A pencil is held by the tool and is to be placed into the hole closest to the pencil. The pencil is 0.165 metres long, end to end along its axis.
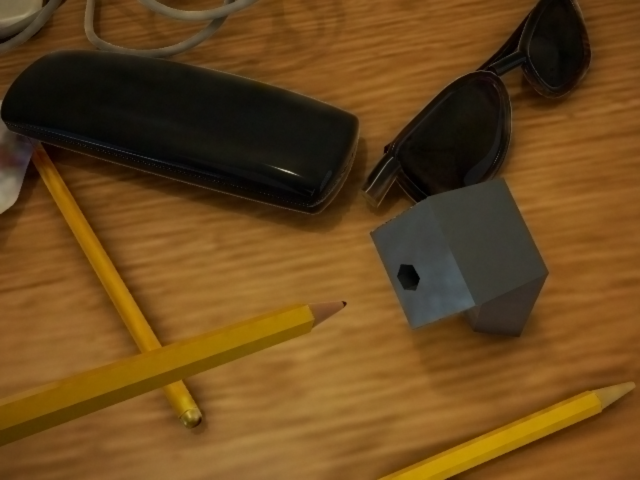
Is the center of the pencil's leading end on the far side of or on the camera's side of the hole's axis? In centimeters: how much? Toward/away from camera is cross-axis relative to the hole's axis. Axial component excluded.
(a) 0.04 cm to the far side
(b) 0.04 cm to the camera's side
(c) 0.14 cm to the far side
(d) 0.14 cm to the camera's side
d

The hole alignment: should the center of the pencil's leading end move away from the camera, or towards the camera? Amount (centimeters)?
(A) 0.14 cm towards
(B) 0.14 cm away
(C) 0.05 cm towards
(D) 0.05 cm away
B

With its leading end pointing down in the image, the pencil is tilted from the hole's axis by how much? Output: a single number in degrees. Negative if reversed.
1

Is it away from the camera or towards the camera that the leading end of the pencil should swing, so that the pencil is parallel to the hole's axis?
Towards

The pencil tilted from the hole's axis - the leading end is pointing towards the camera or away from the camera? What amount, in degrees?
3° away
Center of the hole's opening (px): (408, 277)
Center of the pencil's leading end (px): (345, 303)
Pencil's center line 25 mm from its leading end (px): (269, 329)
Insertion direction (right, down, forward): [0.75, -0.21, 0.63]
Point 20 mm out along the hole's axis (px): (358, 296)
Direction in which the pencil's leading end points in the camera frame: [0.73, -0.17, 0.67]
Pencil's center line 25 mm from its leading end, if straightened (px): (267, 332)
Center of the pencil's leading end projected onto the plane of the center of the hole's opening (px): (412, 278)
